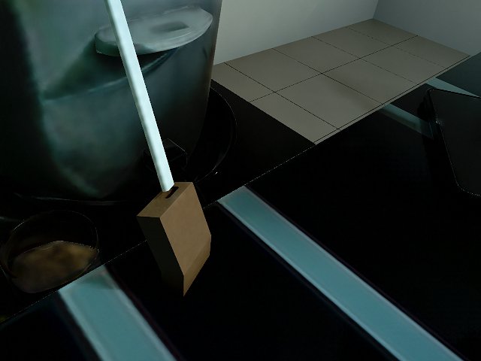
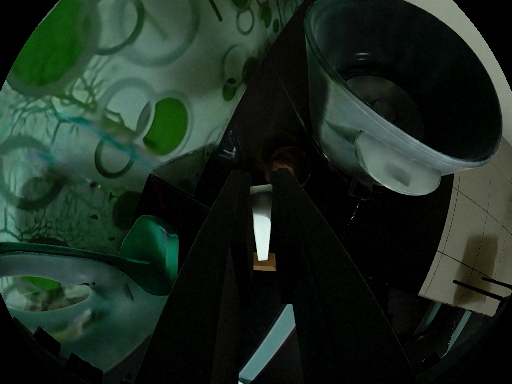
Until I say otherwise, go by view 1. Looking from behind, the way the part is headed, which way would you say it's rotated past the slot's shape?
Counterclockwise.
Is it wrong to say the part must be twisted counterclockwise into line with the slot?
Yes
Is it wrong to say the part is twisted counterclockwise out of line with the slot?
No
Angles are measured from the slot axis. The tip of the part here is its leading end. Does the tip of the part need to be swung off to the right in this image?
Yes.
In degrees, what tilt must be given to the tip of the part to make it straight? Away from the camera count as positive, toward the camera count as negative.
+5.7°
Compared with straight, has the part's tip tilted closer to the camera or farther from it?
Closer to the camera.
